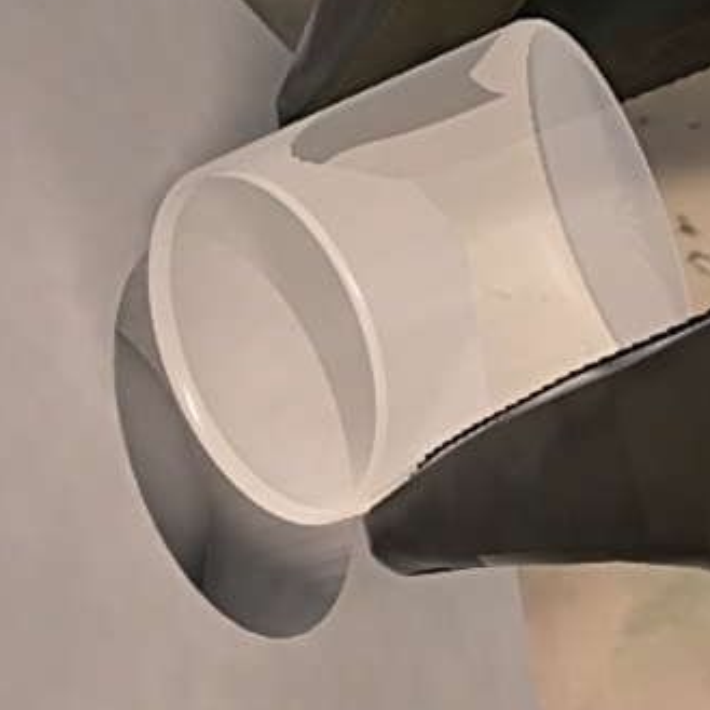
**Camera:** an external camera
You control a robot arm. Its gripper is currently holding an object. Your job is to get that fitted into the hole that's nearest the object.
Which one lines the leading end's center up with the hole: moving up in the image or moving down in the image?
Down
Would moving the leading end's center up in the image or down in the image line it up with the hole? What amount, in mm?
Down, 5.1 mm
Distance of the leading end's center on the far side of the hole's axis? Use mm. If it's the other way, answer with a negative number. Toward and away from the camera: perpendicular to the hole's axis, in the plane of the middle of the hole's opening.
0.9
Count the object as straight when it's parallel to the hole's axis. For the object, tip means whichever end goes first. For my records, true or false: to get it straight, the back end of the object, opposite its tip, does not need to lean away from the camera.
False
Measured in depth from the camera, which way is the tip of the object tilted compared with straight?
Away from the camera
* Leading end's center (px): (278, 341)
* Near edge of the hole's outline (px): (134, 477)
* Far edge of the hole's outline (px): (333, 395)
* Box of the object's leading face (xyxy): [146, 165, 381, 526]
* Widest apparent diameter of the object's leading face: 379 px
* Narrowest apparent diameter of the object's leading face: 205 px
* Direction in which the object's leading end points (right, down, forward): [-0.86, 0.30, 0.42]
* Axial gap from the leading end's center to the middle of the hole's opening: 3.7 mm
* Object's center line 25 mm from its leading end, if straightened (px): (624, 219)
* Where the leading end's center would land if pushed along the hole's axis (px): (232, 357)
